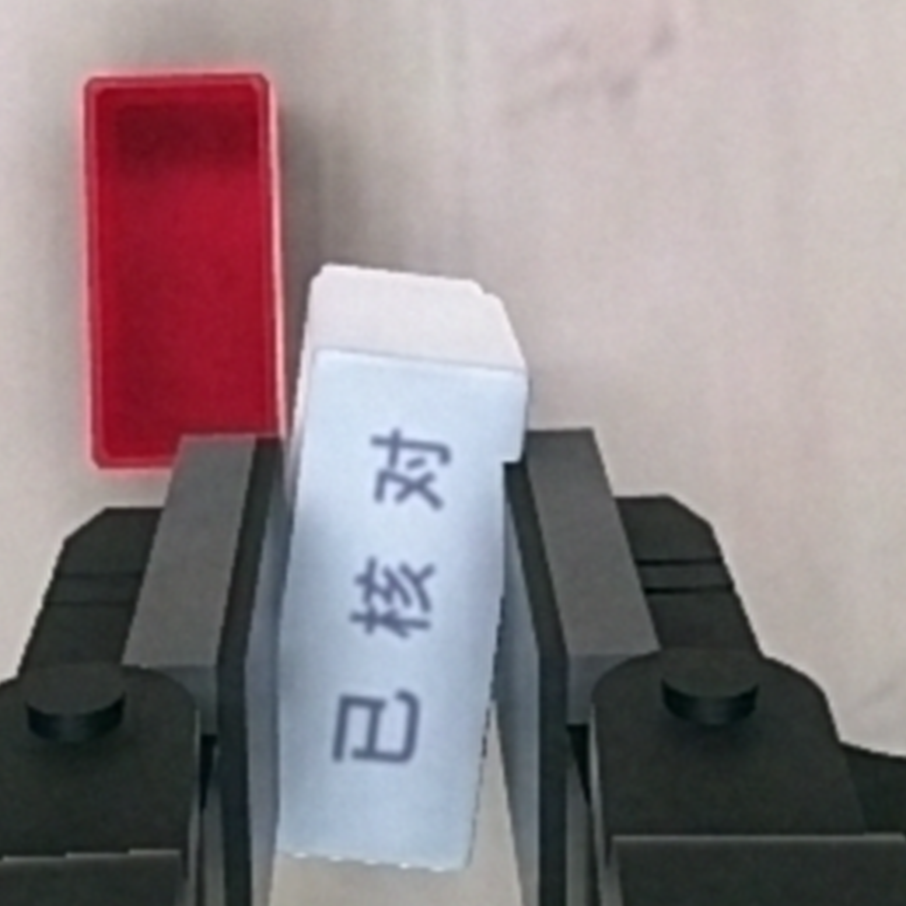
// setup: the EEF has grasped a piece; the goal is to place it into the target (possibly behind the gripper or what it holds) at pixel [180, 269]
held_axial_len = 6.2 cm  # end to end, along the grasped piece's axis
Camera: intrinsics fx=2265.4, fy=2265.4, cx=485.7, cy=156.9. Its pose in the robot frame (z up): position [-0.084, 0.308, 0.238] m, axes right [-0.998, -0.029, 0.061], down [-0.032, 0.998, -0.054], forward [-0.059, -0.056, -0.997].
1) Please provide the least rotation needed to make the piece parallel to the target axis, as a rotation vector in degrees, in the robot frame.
[5, 0, 0]
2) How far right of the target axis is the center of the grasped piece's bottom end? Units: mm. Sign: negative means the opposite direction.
18.6
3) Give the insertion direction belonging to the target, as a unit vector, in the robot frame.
[0.00, 0.00, -1.00]
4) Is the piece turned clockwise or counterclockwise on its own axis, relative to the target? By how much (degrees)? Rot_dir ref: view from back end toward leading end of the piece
clockwise, 9°
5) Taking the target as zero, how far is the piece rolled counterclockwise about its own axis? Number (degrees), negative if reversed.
-9
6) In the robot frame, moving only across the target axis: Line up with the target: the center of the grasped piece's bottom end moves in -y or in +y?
-y
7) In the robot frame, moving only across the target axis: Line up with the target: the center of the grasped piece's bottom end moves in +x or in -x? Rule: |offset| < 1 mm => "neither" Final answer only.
+x
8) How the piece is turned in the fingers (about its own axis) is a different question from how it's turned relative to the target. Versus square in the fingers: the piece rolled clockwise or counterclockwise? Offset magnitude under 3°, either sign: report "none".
clockwise
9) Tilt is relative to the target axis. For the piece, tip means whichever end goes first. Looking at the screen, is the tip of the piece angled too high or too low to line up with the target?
Too high
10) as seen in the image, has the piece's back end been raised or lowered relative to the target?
it's been lowered.
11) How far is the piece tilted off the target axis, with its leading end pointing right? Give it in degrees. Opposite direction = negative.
0
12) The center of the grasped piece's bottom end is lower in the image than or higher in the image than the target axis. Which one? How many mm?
lower, 17.3 mm
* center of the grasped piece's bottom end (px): (378, 456)
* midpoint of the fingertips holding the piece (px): (392, 605)
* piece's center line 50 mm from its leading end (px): (387, 573)
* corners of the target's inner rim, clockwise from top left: (92, 86), (259, 81), (269, 453), (101, 460)
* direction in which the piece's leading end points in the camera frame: [-0.06, -0.03, 1.00]
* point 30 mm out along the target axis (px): (153, 268)
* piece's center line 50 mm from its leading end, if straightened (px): (388, 511)
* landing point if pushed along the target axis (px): (378, 453)
